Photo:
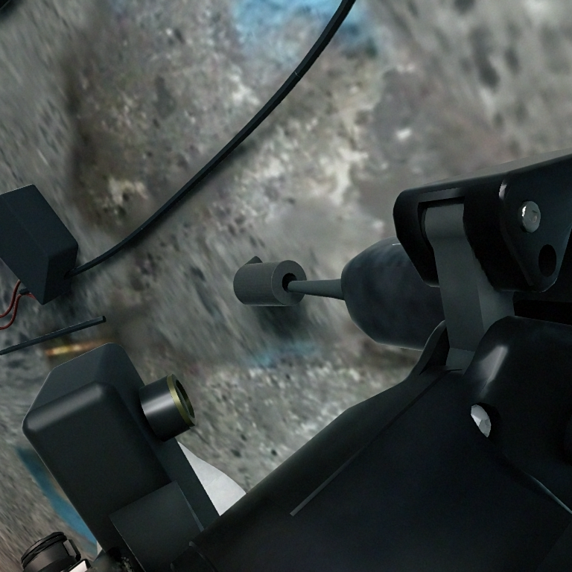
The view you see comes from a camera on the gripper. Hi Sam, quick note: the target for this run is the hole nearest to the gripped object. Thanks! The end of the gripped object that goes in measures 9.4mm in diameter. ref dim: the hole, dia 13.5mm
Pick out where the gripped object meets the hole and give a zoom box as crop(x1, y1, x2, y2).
crop(250, 230, 350, 330)
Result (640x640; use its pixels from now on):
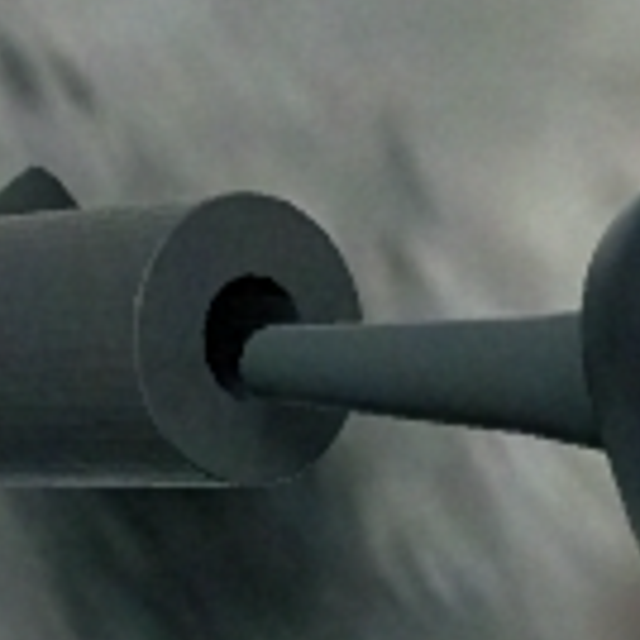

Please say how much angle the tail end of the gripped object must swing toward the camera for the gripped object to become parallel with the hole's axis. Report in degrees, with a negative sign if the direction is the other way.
-4

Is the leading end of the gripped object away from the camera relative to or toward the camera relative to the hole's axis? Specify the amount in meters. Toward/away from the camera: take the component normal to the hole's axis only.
0.0033 m toward

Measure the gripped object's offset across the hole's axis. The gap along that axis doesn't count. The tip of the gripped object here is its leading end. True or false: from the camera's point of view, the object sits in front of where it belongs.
True

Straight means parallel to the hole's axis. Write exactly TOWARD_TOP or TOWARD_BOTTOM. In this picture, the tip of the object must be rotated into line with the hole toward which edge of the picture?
TOWARD_BOTTOM

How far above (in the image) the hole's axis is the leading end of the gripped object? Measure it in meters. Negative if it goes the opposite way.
-0.0027

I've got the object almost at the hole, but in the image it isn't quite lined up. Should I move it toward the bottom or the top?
top
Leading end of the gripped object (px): [271, 364]
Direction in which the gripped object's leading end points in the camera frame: [-0.56, -0.02, 0.83]
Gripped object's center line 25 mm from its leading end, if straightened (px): [440, 358]
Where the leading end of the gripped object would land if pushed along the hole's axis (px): [230, 366]
